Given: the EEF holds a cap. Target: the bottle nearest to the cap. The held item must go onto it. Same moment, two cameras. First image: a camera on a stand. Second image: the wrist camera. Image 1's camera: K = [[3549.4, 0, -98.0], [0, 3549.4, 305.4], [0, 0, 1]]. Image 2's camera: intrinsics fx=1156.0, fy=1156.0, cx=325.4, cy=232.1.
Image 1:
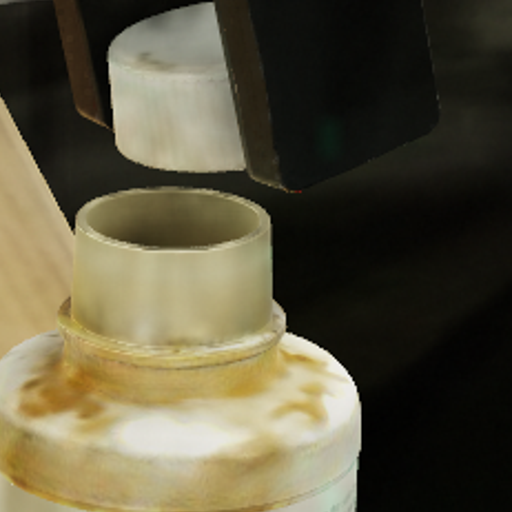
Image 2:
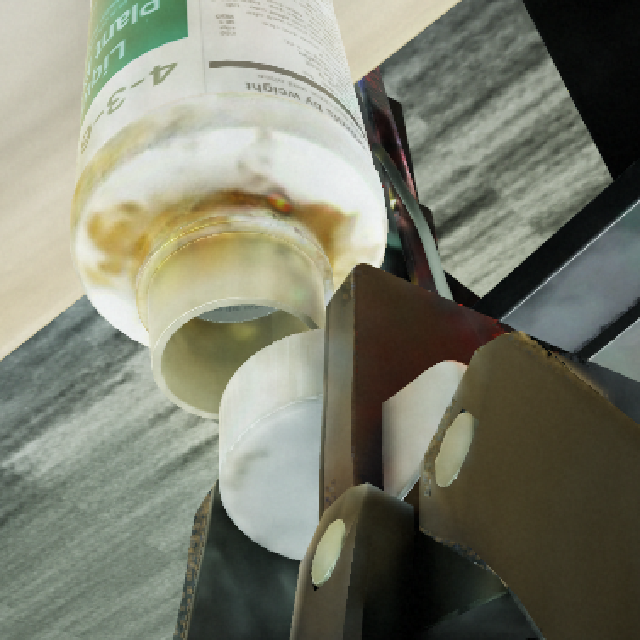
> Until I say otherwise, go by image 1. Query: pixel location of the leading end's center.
x=237, y=130
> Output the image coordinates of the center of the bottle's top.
x=172, y=217
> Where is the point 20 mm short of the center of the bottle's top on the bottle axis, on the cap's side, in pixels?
x=174, y=41
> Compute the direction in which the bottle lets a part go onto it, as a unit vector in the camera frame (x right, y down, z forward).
[0.02, 0.94, 0.35]
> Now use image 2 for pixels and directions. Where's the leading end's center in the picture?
x=335, y=415
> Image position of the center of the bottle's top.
x=241, y=363
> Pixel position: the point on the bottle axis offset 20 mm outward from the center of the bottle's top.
x=253, y=499
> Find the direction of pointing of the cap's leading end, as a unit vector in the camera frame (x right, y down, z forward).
[-0.04, -0.56, 0.82]
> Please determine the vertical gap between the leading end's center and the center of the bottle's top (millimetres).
7
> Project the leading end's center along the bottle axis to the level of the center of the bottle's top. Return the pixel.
x=328, y=369
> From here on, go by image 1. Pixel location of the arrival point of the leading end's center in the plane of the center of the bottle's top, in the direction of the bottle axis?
x=236, y=194
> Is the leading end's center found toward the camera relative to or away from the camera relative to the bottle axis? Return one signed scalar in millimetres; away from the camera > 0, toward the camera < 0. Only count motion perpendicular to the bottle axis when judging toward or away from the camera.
8
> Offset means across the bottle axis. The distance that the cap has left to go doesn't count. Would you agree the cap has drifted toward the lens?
No
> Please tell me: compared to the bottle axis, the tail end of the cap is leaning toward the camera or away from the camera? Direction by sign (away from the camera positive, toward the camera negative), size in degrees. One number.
-1
